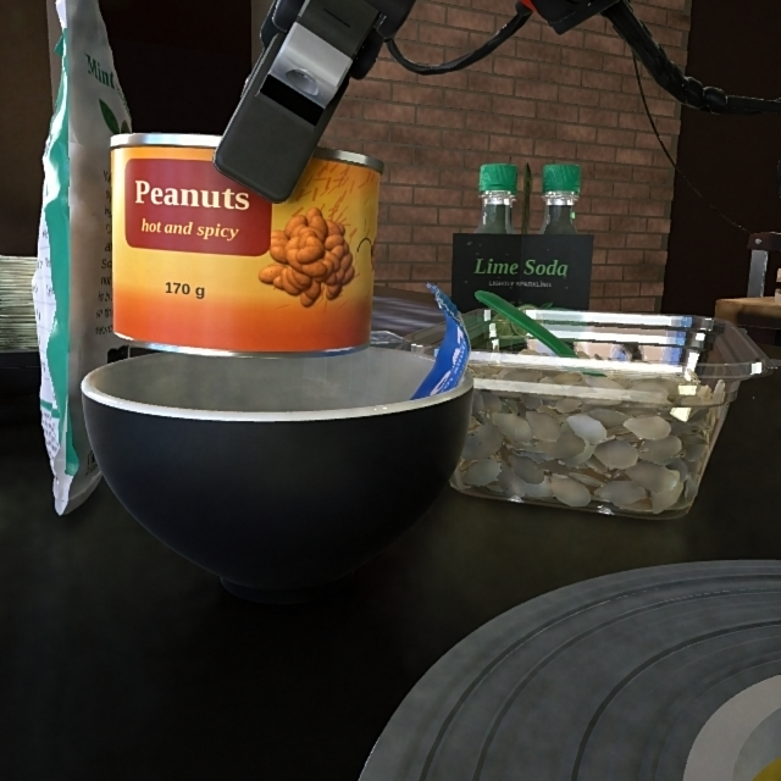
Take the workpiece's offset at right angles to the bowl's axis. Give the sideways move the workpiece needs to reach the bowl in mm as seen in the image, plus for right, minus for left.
+12.1 mm
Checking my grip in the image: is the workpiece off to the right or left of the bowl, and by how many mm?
Left, 12.1 mm
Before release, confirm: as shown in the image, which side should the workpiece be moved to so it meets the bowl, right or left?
Right
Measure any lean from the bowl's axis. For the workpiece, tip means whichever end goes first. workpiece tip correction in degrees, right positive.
3
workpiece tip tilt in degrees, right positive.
-3
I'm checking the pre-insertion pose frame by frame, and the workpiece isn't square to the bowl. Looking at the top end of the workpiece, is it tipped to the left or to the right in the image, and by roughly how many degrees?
To the right, about 3°
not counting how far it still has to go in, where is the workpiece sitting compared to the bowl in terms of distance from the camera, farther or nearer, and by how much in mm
farther, 25.3 mm
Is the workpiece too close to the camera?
No.
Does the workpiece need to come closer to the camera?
Yes.
